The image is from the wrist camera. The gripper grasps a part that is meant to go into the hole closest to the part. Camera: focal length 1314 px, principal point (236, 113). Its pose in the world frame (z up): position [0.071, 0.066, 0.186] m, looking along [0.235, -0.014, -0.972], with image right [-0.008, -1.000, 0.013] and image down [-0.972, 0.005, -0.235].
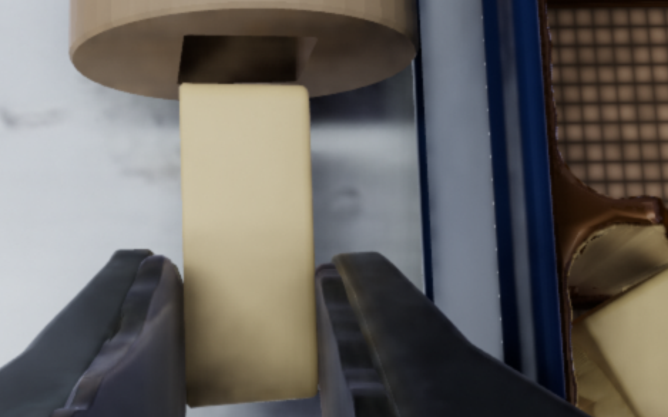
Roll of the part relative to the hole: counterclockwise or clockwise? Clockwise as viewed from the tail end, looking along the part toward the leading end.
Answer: counterclockwise
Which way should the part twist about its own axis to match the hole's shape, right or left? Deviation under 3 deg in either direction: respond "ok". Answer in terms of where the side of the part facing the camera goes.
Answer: right
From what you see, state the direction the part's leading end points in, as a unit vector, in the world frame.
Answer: [0.99, 0.03, 0.12]
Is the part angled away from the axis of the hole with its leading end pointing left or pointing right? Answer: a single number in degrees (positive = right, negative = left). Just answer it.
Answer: -0.7
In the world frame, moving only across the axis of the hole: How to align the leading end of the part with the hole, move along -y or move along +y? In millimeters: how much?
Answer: -y, 0.3 mm
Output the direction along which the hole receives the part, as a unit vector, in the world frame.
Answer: [1.00, 0.01, 0.00]
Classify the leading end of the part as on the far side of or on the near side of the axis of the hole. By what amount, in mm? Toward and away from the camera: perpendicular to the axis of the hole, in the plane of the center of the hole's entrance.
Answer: near side, 2.1 mm
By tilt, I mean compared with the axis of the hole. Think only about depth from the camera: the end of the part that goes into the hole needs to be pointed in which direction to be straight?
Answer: Away from the camera
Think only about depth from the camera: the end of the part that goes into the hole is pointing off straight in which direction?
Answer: Toward the camera
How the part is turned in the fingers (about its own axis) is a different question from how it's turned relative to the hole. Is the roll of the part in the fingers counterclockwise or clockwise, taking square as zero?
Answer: clockwise
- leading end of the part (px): (242, 91)
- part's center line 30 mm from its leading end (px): (251, 347)
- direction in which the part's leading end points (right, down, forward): [-0.03, -0.99, 0.11]
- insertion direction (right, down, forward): [-0.02, -0.97, 0.23]
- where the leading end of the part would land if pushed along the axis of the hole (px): (242, 56)
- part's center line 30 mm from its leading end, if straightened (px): (248, 347)
